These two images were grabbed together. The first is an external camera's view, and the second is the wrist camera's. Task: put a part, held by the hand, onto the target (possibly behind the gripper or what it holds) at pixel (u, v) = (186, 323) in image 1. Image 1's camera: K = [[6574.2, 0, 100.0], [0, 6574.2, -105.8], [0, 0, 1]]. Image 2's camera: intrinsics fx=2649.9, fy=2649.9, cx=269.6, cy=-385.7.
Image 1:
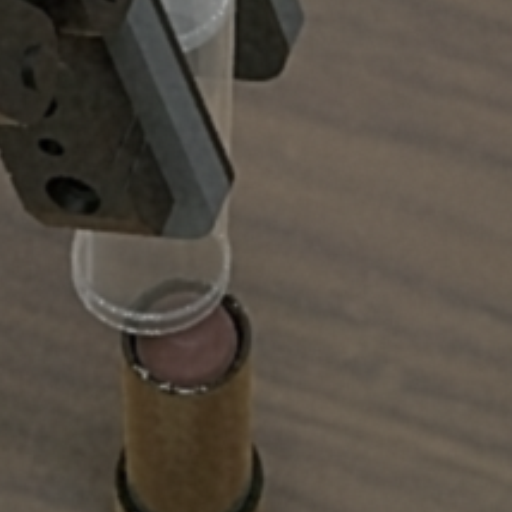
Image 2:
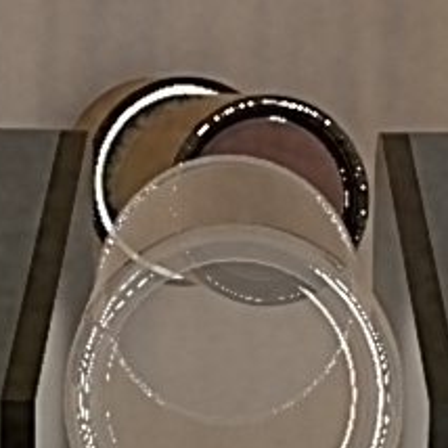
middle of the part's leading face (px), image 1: [150, 270]
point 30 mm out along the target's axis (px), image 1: [183, 205]
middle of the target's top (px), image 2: [277, 201]
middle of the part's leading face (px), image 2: [227, 286]
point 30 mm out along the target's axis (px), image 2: [369, 222]
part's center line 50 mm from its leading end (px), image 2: [234, 391]
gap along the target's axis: 2.4 mm
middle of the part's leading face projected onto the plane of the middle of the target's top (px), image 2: [222, 284]
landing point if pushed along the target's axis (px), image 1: [151, 279]

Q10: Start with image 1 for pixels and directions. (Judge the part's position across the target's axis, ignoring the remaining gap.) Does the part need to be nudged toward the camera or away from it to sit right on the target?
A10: Toward it

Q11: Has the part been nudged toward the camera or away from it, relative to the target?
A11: Away from it

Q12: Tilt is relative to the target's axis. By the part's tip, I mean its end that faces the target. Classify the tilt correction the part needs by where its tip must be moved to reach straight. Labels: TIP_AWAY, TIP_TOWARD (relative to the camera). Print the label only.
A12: TIP_AWAY

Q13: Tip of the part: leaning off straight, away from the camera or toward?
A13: Toward

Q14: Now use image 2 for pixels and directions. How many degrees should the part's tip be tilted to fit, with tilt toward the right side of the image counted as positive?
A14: -9°

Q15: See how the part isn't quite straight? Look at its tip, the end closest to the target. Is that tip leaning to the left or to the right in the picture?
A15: Right

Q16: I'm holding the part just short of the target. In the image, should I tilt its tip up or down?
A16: Down

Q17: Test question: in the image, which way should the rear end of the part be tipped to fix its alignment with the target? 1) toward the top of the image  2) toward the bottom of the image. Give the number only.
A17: 1
